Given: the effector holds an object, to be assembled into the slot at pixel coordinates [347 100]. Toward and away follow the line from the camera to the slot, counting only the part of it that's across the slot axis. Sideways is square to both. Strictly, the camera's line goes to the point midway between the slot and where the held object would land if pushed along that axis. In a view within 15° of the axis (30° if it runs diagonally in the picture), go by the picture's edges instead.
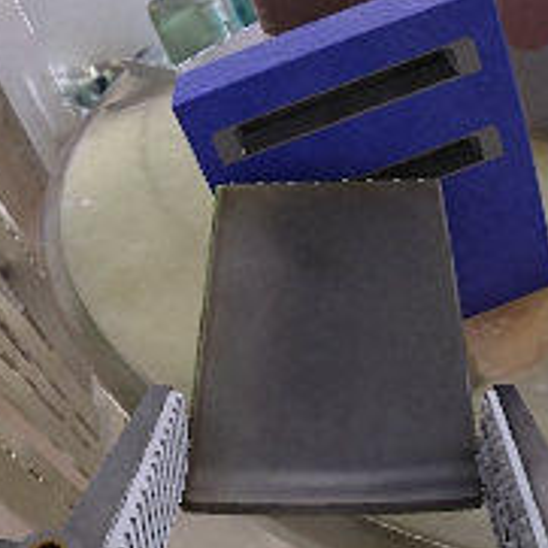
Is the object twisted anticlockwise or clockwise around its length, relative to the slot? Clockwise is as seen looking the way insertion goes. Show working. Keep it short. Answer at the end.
Across its leading end, its midline runs from [217, 189] to [438, 182]
Matched to the slot, that would run from [226, 209] to [437, 160]
So it's rolled about 16° clockwise
Final answer: Clockwise
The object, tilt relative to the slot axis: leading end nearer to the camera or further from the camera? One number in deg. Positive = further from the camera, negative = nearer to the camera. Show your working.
Leading end at [328, 186]
50 mm back along its center line: [330, 321]
If it were straight, that would be at [354, 273]
The difference has a component of 44.4 px further from the camera
At about 3.05 px/mm, that's 44.4 / 3.05 = 14.6 mm
Its rear end leans asin(14.6 / 50) = 17° that way, so its leading end points nearer to the camera
Final answer: -17
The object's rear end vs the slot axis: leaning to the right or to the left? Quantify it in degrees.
12 degrees left
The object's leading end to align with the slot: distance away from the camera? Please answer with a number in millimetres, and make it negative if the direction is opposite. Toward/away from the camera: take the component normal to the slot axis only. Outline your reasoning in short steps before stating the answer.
Leading end at [328, 186], slot at [347, 100]
Gap along the axis ≈ 8.3 mm
Pushed straight in, it lands at [324, 174]
Its miss has a component of 61.5 px further from the camera
Scale that way ≈ 2.86 px/mm
Offset = 61.5 / 2.86 = 21.5 mm
Final answer: -21.5
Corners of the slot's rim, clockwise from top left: [231, 128], [452, 45], [461, 74], [243, 156]
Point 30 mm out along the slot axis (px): [365, 137]
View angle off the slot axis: 22 degrees
